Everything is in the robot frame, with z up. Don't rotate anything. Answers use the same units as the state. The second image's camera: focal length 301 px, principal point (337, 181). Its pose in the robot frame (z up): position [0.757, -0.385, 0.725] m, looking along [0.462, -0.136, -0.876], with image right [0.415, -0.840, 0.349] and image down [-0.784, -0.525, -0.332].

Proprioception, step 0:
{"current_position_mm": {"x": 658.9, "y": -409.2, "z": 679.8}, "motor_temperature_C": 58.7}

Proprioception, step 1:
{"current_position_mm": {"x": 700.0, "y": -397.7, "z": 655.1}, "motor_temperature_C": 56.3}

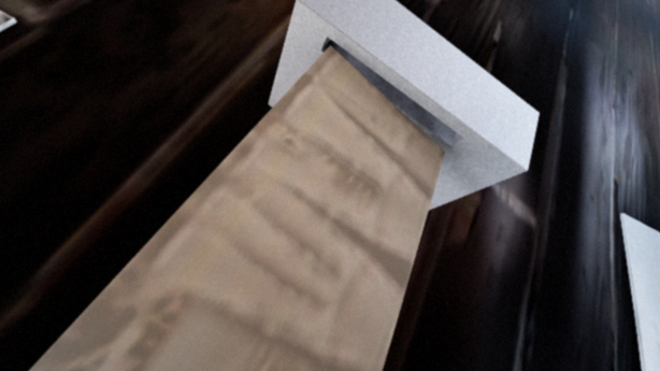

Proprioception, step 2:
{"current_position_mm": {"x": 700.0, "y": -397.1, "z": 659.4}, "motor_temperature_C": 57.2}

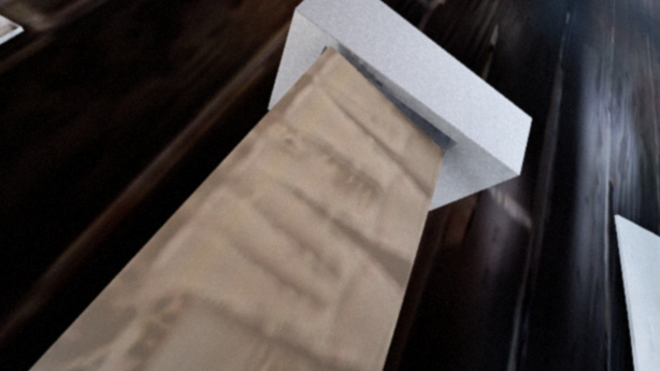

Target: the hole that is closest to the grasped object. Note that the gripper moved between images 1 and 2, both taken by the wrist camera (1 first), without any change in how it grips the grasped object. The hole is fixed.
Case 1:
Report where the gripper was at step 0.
{"x": 658.9, "y": -409.2, "z": 679.8}
